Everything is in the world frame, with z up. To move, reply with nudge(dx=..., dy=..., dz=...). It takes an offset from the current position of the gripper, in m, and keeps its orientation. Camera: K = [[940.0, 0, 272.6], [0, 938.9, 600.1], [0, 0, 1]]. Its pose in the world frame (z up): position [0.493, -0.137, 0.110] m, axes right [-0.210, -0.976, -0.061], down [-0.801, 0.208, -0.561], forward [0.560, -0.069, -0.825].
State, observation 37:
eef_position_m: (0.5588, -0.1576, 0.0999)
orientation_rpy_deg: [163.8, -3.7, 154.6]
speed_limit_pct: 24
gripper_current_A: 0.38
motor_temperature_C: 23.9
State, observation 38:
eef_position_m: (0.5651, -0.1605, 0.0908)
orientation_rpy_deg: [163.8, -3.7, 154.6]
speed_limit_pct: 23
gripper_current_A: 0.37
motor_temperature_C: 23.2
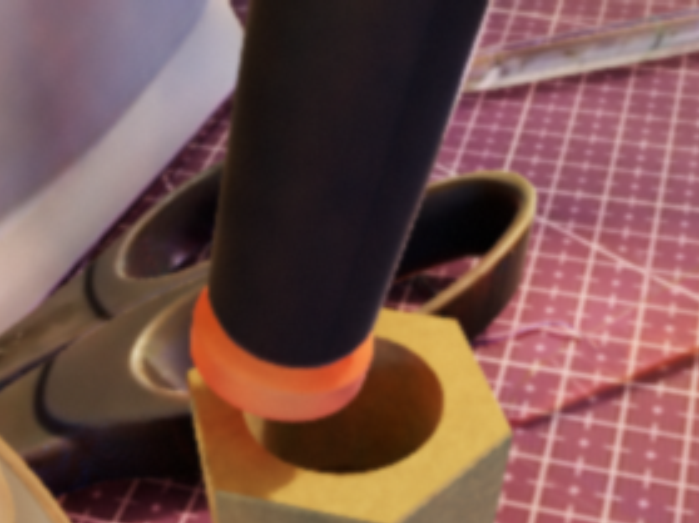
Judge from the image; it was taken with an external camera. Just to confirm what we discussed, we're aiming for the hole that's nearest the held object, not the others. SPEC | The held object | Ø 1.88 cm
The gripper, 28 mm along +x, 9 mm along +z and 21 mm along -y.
nudge(dx=0.0280, dy=-0.0210, dz=0.0090)
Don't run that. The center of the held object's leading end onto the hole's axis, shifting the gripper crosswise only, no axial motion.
nudge(dx=-0.0016, dy=-0.0067, dz=0.0000)
